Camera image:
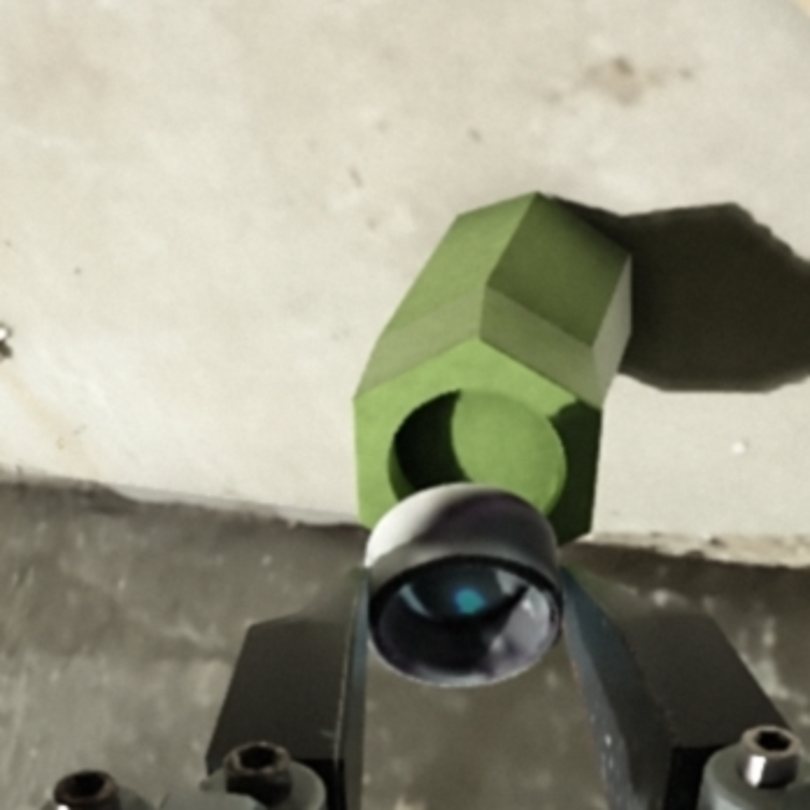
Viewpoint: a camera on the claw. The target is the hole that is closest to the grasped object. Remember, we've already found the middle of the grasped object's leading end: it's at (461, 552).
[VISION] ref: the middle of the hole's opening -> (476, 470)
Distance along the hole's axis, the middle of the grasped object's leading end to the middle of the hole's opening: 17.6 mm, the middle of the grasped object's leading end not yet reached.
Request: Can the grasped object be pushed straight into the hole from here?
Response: Not yet. Swing the grasped object's tail end 8° to the left and 11° nearer to the camera, pivoting on its leading end. Shift the grasped object 0.0010 m to the right and 0.0051 m nearer to the camera. Then slide it straight in.
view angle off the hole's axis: 29°
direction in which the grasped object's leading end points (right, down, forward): [-0.01, -0.67, 0.74]
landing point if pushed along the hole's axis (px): (467, 495)
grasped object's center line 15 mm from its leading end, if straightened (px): (455, 610)
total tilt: 13°
